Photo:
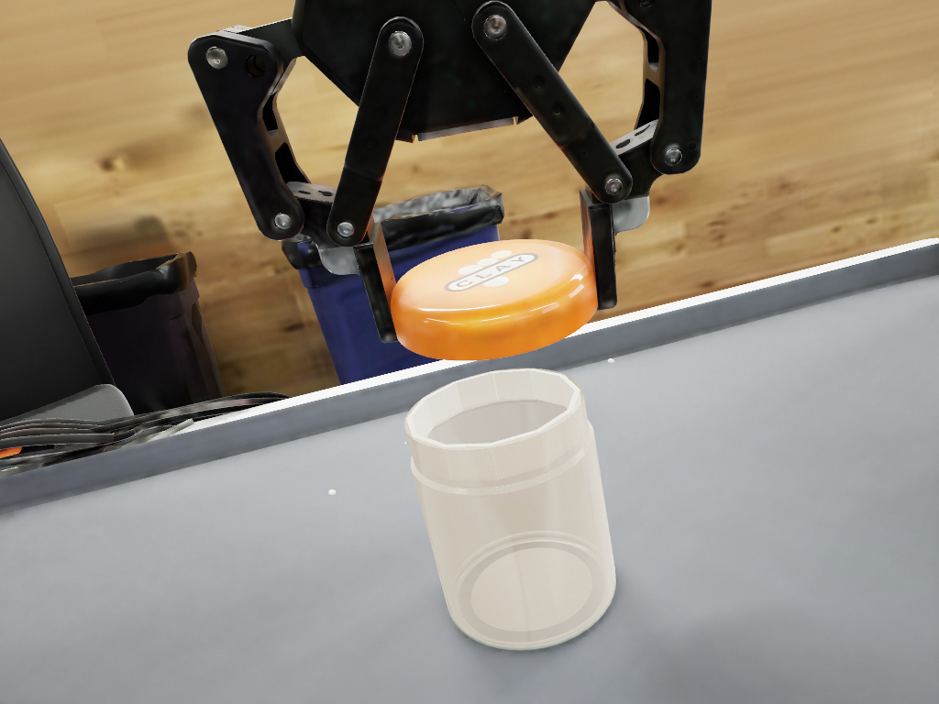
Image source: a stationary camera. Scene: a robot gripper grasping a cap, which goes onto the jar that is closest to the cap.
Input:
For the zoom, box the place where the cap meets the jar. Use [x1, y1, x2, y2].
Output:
[290, 120, 660, 490]
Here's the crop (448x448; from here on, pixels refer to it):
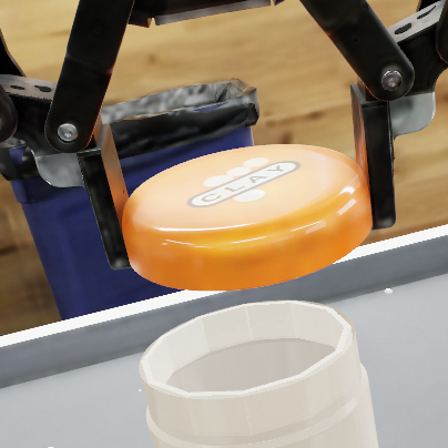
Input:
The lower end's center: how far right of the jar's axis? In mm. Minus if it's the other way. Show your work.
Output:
Lower end at (248, 231), jar at (244, 343)
Gap along the axis ≈ 34.4 mm
Pushed straight on, it lands at (269, 336)
Its miss has a component of 25.6 px right
Scale that way ≈ 3.25 px/mm
Offset = 25.6 / 3.25 = 7.9 mm
=> 7.9
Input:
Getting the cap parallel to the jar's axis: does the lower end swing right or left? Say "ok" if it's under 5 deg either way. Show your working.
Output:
Lower end at (248, 231)
10 mm back along its center line: (243, 200)
If it were straight, that would be at (242, 199)
The difference has a component of 0.7 px right
At about 3.46 px/mm, that's 0.7 / 3.46 = 0.2 mm
Its rear end leans asin(0.2 / 10) = 1° that way, so its lower end points left
=> ok
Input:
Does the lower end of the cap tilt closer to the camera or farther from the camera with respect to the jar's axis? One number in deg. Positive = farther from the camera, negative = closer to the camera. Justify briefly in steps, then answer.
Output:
If it were straight, the cap would be seen about 74° from end-on
It's seen about 66° from end-on
Its rear end leans 74 - 66 = 8° closer to the camera, so its lower end points farther from the camera
=> 8
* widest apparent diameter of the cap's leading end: 249 px
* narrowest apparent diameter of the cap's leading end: 101 px
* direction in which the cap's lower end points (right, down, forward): [0.17, 0.87, 0.45]
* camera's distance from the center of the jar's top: 24.9 cm
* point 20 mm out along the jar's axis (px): (231, 283)
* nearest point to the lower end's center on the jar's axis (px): (222, 238)
